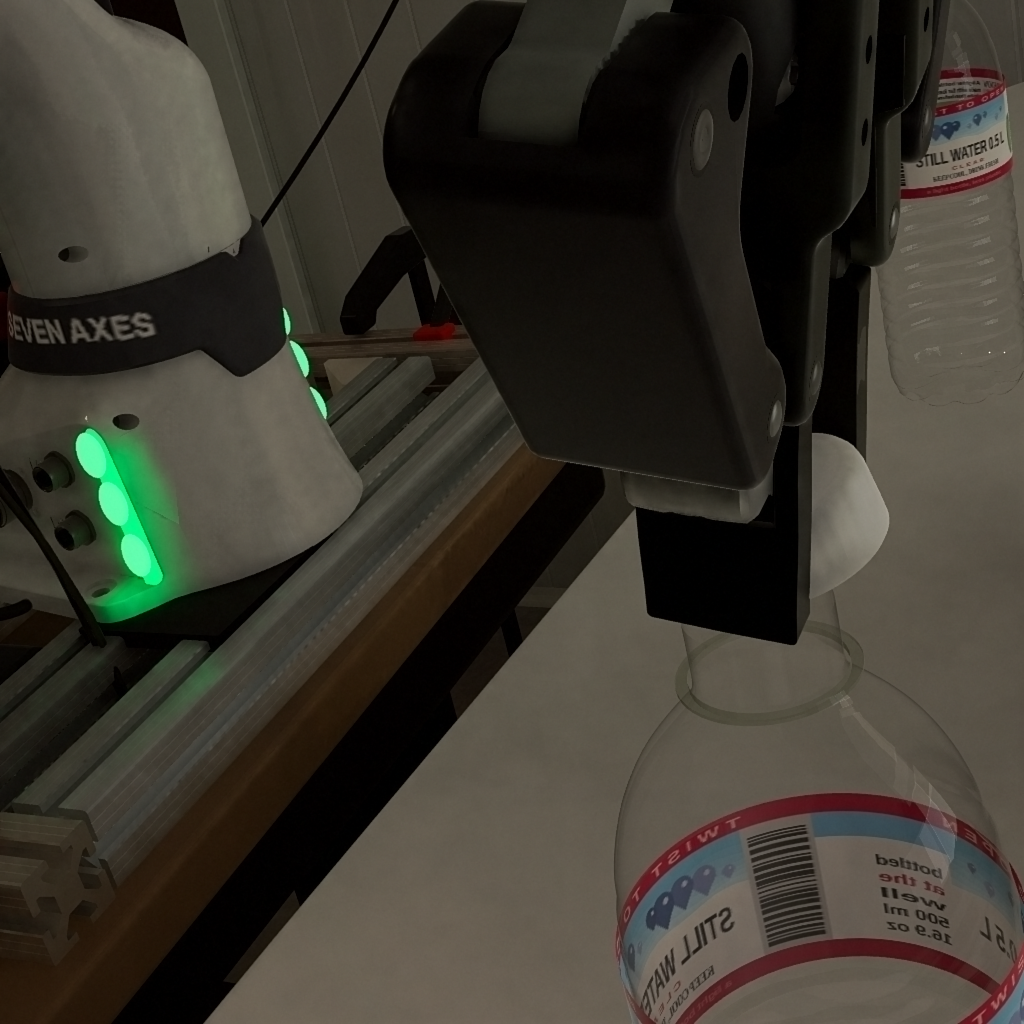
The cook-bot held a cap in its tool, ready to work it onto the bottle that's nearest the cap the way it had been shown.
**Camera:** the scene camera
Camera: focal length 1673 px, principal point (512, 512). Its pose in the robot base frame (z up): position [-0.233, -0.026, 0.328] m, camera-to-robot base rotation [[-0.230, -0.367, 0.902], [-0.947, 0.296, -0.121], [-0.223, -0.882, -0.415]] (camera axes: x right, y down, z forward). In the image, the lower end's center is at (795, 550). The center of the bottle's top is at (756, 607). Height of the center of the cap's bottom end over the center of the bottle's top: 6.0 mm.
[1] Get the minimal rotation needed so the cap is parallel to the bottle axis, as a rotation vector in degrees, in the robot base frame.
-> [13, -1, 0]
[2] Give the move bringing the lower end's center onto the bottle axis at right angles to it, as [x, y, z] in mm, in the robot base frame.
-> [-1.6, 7.6, 0.0]
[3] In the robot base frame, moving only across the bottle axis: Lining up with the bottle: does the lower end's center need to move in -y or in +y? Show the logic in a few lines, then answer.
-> Move right ≈ -6.8 mm, along [-0.29, -0.96, 0.00]
Move away from the camera ≈ -3.7 mm, along [0.96, -0.29, 0.00]
y: -6.8 × -0.96 + -3.7 × -0.29 = 7.6 mm
So: +y
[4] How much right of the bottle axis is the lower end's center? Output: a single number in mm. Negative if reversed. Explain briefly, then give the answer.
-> Lower end at (795, 550), bottle at (756, 607)
Gap along the axis ≈ 6.0 mm
Pushed straight on, it lands at (801, 586)
Its miss has a component of 47.8 px right
Scale that way ≈ 6.99 px/mm
Offset = 47.8 / 6.99 = 6.8 mm
So: 6.8
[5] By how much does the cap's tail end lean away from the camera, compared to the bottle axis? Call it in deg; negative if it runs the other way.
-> -3
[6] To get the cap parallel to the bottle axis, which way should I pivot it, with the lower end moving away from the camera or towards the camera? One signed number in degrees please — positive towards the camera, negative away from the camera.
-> 3
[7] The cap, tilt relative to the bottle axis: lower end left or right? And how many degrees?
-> Right, 13°
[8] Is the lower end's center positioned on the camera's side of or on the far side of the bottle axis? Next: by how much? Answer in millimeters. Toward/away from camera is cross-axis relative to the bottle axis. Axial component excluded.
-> Far side, 3.7 mm
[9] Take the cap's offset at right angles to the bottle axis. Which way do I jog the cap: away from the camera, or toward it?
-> toward
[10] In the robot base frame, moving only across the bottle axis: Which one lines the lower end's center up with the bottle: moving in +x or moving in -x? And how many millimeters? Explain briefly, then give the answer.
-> Move right ≈ -6.8 mm, along [-0.29, -0.96, 0.00]
Move away from the camera ≈ -3.7 mm, along [0.96, -0.29, 0.00]
x: -6.8 × -0.29 + -3.7 × 0.96 = -1.6 mm
So: -x, 1.6 mm
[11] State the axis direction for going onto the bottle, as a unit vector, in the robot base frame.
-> [0.00, 0.00, -1.00]
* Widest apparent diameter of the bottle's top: 157 px
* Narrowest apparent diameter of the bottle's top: 76 px
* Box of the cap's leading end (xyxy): [703, 492, 890, 613]
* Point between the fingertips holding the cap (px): (758, 550)
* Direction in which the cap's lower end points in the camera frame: [0.43, 0.80, 0.42]
